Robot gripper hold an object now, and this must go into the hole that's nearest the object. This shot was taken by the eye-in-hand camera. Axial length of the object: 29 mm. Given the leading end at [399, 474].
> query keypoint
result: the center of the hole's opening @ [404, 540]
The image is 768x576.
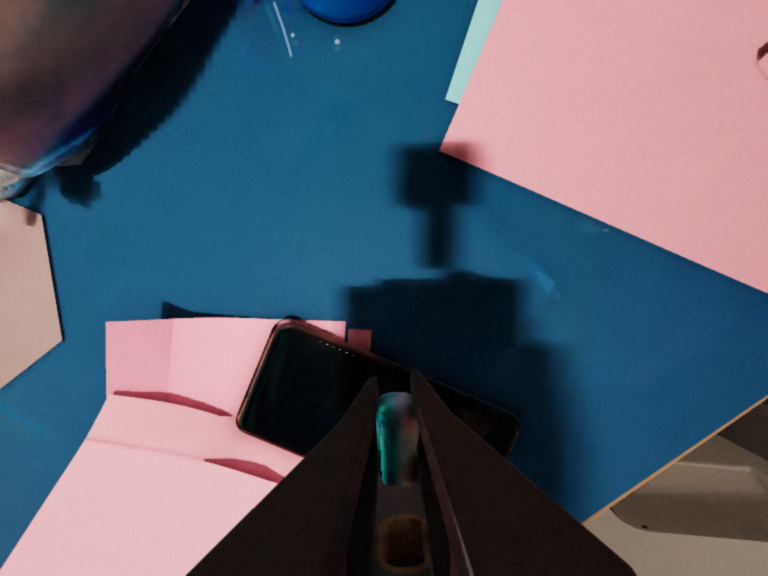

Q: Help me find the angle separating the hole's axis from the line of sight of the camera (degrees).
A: 42
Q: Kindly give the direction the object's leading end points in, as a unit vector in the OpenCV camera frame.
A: [0.04, 0.99, 0.10]
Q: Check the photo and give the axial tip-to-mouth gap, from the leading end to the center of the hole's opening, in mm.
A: 22
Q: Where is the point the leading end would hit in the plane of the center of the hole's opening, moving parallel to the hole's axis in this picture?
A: [404, 530]
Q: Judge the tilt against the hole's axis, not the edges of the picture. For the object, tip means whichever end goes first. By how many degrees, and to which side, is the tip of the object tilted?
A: 3° to the left
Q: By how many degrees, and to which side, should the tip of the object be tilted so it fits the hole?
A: 3° to the right
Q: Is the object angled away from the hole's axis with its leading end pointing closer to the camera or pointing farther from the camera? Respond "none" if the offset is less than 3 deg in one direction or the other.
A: none
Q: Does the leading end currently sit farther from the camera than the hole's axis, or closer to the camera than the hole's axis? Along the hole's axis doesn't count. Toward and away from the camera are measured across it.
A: farther
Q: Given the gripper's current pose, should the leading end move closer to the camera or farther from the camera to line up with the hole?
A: closer
